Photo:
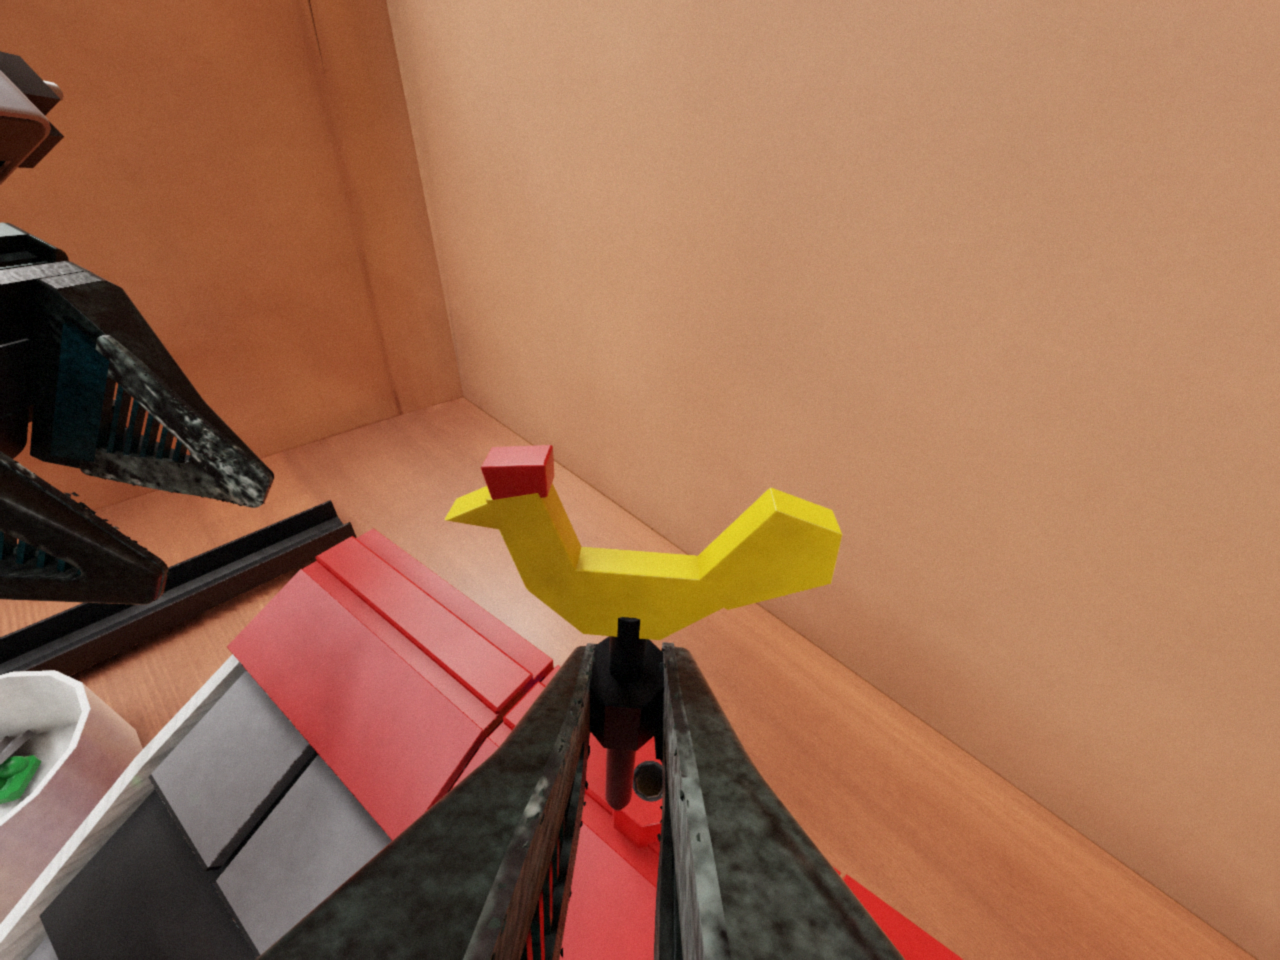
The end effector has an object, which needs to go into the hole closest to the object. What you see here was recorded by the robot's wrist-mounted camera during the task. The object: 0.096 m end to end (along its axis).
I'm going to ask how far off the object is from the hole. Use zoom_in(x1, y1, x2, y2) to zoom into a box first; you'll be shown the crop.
zoom_in(460, 660, 760, 960)
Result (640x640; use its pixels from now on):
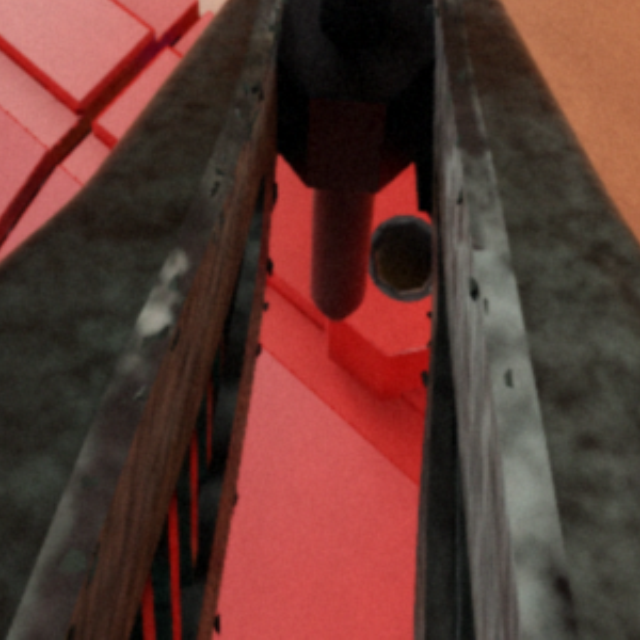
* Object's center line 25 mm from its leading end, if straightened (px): [342, 204]
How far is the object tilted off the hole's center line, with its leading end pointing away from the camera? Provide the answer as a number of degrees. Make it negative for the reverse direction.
-2
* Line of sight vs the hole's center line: 22°
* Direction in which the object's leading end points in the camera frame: [-0.05, 0.81, 0.58]
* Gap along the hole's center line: 25.9 mm
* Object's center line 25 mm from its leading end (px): [343, 196]
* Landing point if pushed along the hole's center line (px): [331, 394]
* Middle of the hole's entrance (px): [405, 257]
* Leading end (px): [336, 310]
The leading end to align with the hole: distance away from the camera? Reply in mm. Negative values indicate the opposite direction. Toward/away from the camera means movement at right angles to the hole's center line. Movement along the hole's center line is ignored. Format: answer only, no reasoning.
+16.9
